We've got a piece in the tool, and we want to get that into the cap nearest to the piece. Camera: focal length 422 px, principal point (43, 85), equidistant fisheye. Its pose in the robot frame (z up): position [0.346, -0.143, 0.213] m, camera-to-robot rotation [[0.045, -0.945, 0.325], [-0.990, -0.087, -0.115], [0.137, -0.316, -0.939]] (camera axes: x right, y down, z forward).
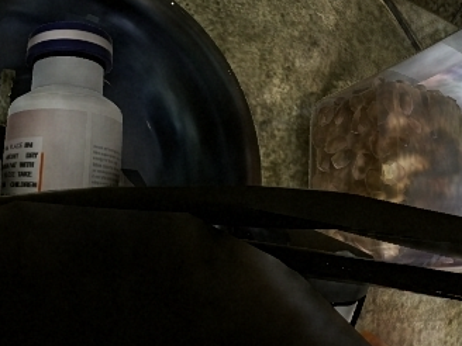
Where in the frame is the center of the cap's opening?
(69, 66)
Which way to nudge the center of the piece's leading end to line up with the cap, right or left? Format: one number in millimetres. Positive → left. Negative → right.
-0.2
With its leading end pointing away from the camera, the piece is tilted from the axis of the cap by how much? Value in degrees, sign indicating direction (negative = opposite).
0
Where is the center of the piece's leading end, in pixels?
(68, 70)
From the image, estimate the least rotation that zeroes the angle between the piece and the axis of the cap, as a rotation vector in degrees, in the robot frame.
[0, 0, 0]
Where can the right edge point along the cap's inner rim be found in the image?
(107, 68)
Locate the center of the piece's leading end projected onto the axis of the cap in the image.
(68, 71)
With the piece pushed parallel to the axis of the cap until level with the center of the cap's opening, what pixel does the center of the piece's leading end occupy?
(68, 64)
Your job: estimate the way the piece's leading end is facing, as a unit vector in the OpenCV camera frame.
[0.08, -0.94, 0.32]
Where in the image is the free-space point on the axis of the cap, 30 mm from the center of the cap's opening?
(65, 130)
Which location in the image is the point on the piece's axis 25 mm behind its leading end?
(64, 123)
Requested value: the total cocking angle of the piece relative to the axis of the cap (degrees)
0
